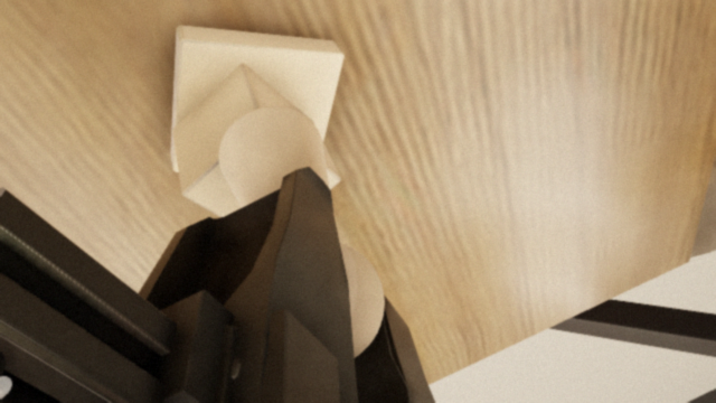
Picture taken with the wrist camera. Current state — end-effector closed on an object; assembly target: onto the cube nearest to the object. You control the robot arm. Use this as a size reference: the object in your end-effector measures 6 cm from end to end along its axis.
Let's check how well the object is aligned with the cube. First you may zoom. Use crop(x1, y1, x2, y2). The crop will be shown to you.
crop(70, 10, 420, 360)
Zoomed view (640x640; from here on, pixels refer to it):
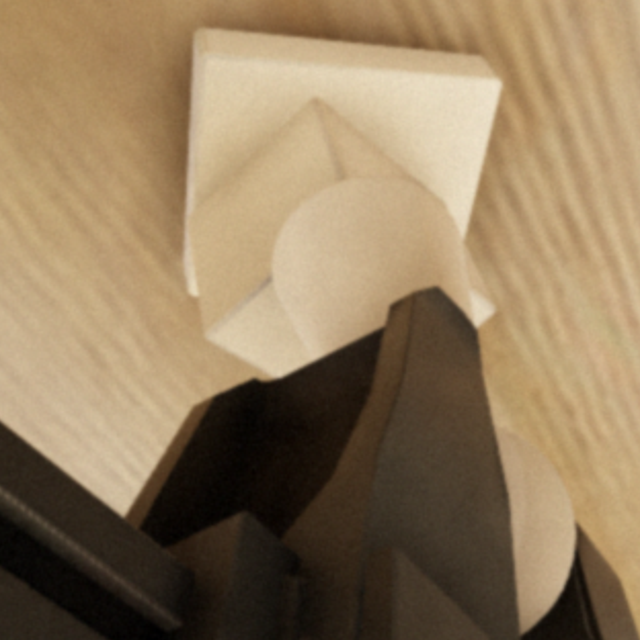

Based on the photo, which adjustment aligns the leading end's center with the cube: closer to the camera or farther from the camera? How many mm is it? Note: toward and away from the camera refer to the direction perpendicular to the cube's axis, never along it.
farther, 15.3 mm

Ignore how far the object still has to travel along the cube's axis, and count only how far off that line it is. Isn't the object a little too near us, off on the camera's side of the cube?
Yes

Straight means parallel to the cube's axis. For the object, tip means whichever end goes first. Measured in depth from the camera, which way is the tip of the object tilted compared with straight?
Away from the camera

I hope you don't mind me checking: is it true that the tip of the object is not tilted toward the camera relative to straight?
Yes

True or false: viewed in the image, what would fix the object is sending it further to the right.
False

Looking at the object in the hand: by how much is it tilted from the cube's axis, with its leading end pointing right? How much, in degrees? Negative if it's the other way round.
1
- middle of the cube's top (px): (357, 325)
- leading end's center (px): (369, 262)
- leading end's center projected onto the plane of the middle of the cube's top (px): (359, 233)
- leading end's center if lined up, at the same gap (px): (367, 355)
